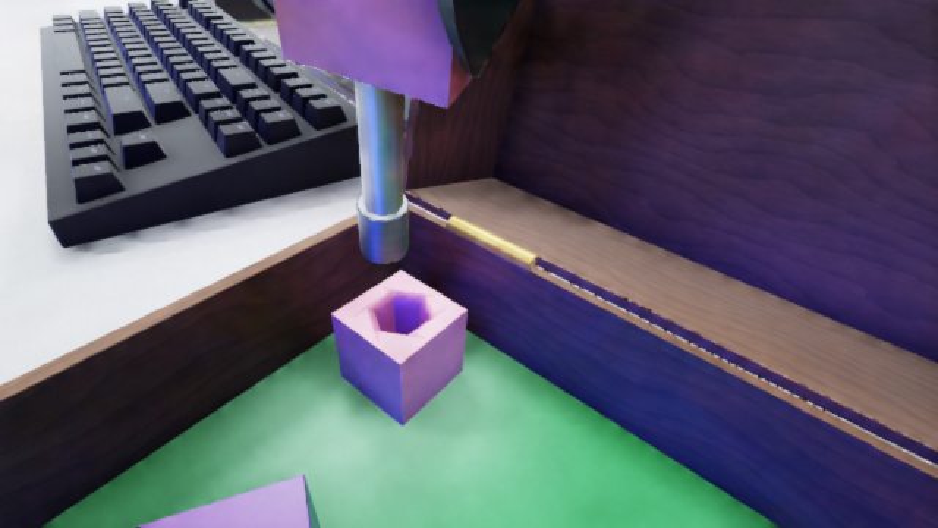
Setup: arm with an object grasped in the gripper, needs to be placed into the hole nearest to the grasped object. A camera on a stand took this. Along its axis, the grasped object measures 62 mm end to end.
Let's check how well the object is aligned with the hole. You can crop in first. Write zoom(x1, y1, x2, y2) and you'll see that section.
zoom(230, 50, 600, 420)
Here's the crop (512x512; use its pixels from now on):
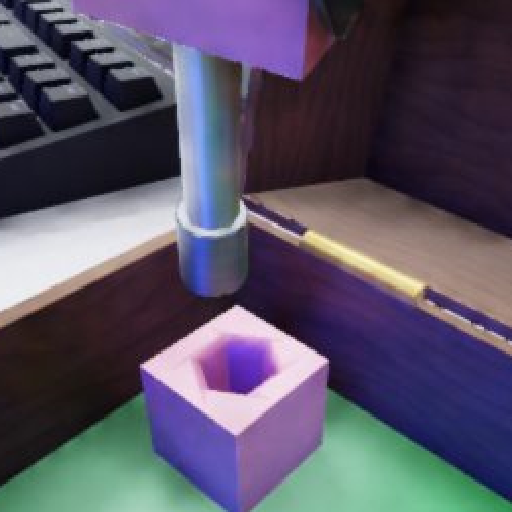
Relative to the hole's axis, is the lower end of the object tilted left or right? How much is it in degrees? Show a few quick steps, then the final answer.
Lower end at (213,273)
30 mm back along its center line: (209,125)
If it were straight, that would be at (203,105)
The difference has a component of 5.2 px right
At about 7.13 px/mm, that's 5.2 / 7.13 = 0.7 mm
Its top leans asin(0.7 / 30) = 1° that way, so its lower end points left
=> Left, 1°
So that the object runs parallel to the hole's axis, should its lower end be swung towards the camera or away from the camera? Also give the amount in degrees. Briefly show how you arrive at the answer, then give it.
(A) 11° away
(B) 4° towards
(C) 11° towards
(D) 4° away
Lower end at (213,273)
30 mm back along its center line: (209,125)
If it were straight, that would be at (203,105)
The difference has a component of 15.7 px towards the camera
At about 2.74 px/mm, that's 15.7 / 2.74 = 5.7 mm
Its top leans asin(5.7 / 30) = 11° that way, so its lower end points away from the camera
=> C
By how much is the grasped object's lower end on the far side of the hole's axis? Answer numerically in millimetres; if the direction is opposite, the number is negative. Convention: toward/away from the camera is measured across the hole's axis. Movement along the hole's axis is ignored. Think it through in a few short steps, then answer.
Lower end at (213,273), hole at (236,362)
Gap along the axis ≈ 21.1 mm
Pushed straight in, it lands at (219,361)
Its miss has a component of 2.0 px away from the camera
Scale that way ≈ 3.55 px/mm
Offset = 2.0 / 3.55 = 0.6 mm
=> 0.6
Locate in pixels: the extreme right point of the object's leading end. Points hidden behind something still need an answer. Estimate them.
(246,272)
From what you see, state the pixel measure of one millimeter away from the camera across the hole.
3.6
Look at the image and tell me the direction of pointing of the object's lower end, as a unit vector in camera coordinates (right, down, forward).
[-0.12, 0.66, 0.74]
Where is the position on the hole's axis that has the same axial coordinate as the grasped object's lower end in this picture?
(232,274)
